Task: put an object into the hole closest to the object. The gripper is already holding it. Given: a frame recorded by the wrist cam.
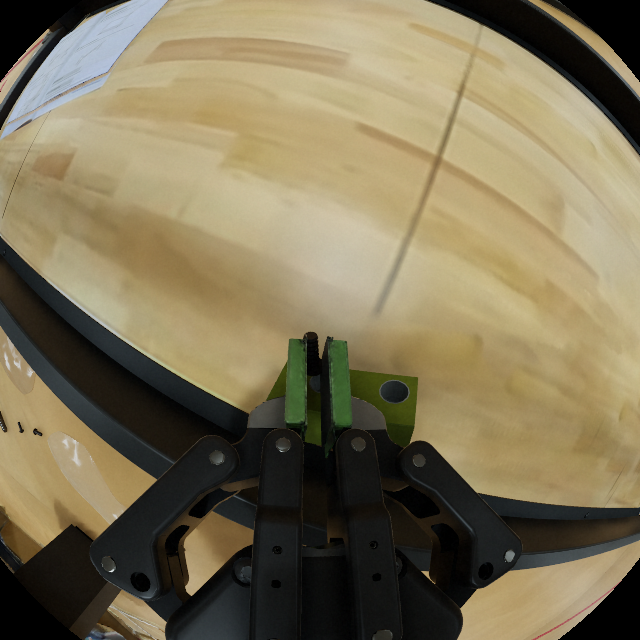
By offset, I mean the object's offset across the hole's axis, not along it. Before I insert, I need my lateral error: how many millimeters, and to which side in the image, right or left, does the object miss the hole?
4.0 mm, left
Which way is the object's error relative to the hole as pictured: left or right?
Left
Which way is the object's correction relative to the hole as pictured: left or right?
Right
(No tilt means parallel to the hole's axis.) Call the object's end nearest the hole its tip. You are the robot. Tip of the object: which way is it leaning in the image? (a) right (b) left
b
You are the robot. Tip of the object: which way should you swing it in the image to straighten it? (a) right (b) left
a
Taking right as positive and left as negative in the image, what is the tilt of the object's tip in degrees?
-4°
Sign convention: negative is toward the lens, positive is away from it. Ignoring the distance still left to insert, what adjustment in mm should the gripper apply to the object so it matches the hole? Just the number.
3.0
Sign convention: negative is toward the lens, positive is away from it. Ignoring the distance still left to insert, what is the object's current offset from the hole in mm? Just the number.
-3.0
